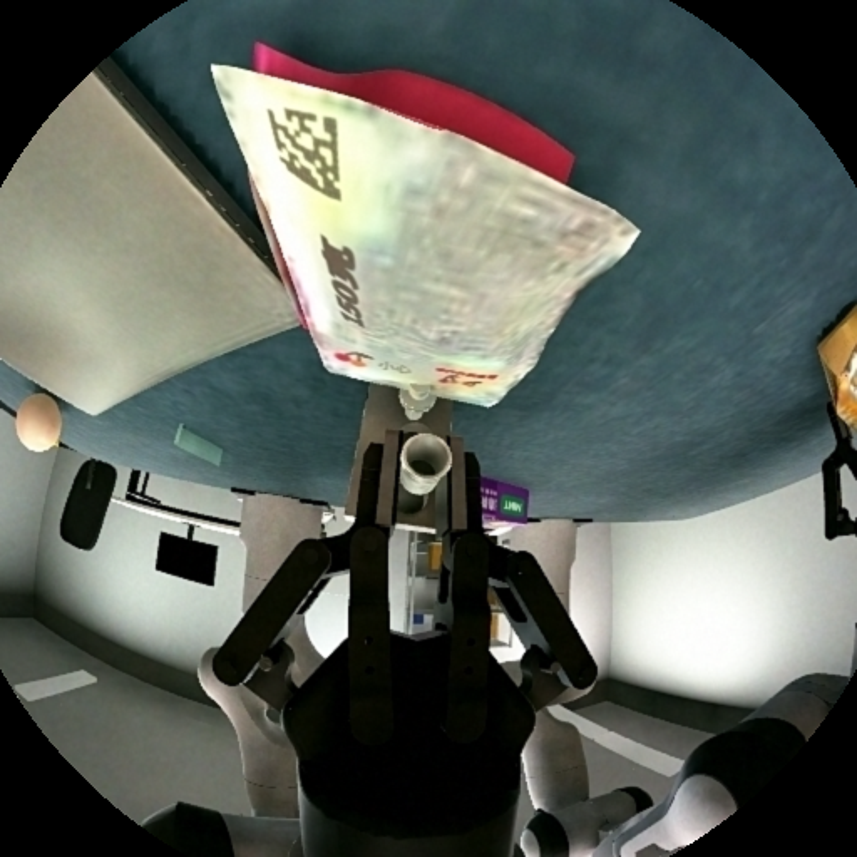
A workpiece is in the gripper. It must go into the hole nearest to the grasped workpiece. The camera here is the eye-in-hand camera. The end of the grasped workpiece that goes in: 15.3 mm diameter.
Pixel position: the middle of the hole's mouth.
(408, 494)
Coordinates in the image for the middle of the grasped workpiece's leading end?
(418, 478)
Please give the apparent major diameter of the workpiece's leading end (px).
37 px
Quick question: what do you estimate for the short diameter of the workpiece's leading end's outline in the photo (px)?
34 px
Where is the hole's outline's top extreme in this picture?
(409, 476)
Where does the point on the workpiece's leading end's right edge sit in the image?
(436, 478)
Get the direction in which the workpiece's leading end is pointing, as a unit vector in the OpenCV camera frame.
[-0.16, 0.48, 0.86]
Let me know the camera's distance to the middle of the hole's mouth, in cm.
16.6 cm
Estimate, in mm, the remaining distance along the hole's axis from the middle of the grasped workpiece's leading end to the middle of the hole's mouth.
Can't tell exactly when looking along the axis: about 29 to 47 mm. A side view would settle it.
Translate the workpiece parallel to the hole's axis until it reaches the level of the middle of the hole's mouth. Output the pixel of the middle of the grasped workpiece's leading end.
(409, 495)
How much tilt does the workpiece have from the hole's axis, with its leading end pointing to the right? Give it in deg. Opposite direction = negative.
0.2
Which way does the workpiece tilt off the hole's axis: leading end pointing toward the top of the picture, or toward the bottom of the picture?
Down
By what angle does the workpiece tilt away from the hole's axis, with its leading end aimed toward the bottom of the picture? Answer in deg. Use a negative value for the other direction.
5.4
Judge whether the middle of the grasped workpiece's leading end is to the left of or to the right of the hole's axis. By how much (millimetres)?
Right, 0.1 mm
